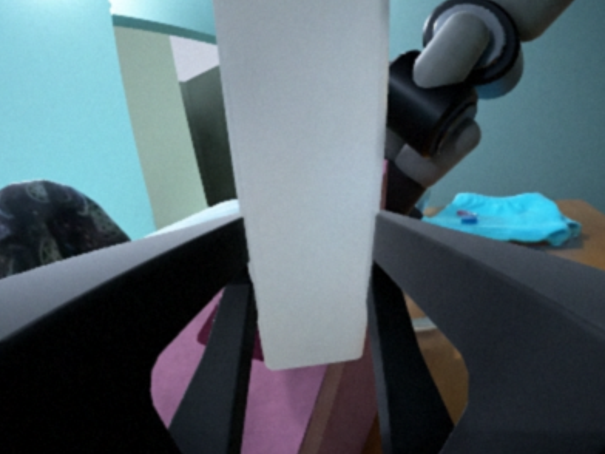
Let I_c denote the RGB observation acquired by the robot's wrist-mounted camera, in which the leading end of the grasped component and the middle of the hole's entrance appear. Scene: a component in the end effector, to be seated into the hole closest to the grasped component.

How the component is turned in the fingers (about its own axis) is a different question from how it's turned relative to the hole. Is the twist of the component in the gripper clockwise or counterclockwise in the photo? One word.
counterclockwise
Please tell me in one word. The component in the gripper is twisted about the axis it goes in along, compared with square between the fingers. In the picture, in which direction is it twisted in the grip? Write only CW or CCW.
CCW
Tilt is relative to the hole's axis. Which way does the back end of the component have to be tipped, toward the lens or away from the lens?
Toward the lens
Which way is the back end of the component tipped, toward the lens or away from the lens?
Away from the lens
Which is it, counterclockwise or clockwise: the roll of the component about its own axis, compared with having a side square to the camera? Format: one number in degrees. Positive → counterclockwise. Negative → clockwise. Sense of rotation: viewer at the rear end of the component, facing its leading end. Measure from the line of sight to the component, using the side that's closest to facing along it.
8
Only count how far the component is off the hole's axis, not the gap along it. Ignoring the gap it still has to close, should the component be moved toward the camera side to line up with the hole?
No
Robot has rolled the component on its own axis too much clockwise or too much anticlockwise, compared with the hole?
anticlockwise
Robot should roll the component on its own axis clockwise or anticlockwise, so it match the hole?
clockwise
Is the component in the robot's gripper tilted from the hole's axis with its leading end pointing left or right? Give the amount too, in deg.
left, 1°
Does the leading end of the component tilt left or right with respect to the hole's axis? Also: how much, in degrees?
left, 1°
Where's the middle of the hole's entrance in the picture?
(259,315)
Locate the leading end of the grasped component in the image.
(307,329)
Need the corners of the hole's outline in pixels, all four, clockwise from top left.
(235,274), (322,288), (291,368), (192,343)
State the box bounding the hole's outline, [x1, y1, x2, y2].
[192, 274, 322, 368]
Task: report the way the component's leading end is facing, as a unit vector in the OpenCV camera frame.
[0.05, 0.74, 0.67]
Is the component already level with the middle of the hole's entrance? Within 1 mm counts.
no
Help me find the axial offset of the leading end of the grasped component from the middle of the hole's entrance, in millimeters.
4 mm
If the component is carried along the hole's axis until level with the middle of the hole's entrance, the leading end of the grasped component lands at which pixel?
(307,337)
